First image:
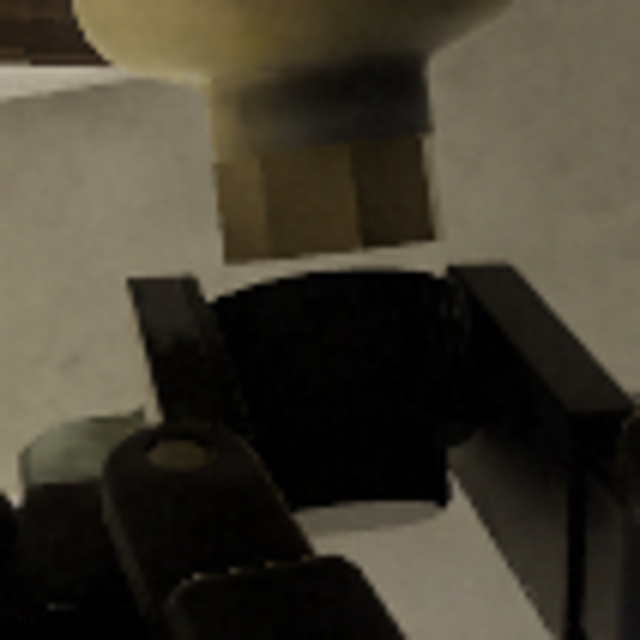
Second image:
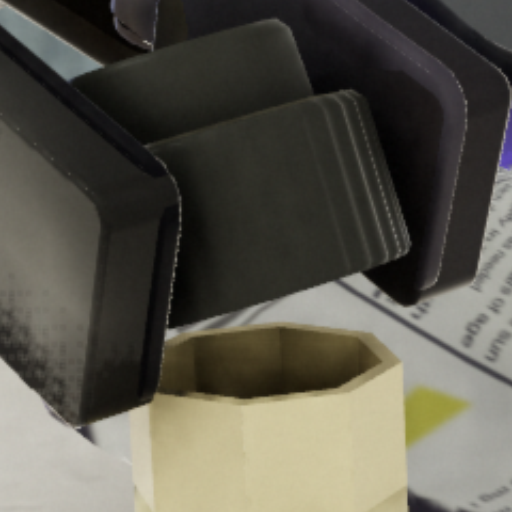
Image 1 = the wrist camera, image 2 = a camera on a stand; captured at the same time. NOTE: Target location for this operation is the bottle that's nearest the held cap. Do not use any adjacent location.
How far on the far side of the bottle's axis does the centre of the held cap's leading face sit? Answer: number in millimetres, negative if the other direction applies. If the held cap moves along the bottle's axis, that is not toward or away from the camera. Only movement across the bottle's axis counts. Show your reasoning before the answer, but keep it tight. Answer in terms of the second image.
The second image: leading end at [246, 299], bottle at [262, 361]
The first image: leading end at [324, 310], bottle at [335, 252]
Let g be the gap along the axis, d the offset away from the second image's camera, and s the offset to the right in the second image
s ≈ -1.0 mm
In the second image it looks 4.9 mm out along the axis: 0.95 g + 0.3 d = 4.9
In the first image it looks -1.8 mm across the axis (right is positive): 0.75 d + 0.66 s = -1.8
Solving: g = 5.6 mm, d = -1.5 mm
Final answer: -1.5

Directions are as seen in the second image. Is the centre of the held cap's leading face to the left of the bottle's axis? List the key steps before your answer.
Leading end at [246, 299], bottle at [262, 361]
Gap along the axis ≈ 5.6 mm
Pushed straight on, it lands at [250, 367]
Its miss has a component of 12.1 px to the left
Scale that way ≈ 12.56 px/mm
Offset = 12.1 / 12.56 = 1.0 mm
Final answer: Yes

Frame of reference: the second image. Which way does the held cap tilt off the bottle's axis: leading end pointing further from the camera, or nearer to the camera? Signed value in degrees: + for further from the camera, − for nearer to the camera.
-13

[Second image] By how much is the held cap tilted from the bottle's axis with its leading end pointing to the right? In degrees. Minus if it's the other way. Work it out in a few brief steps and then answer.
Leading end at [246, 299]
20 mm back along its center line: [174, 57]
If it were straight, that would be at [233, 51]
The difference has a component of 60.5 px to the left
At about 12.75 px/mm, that's 60.5 / 12.75 = 4.7 mm
Its back end leans asin(4.7 / 20) = 14° that way, so its leading end points to the right
Final answer: 14
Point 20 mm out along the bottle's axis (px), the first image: [361, 453]
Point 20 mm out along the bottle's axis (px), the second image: [249, 117]
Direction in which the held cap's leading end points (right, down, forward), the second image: [0.29, 0.96, -0.04]
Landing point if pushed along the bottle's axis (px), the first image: [317, 254]
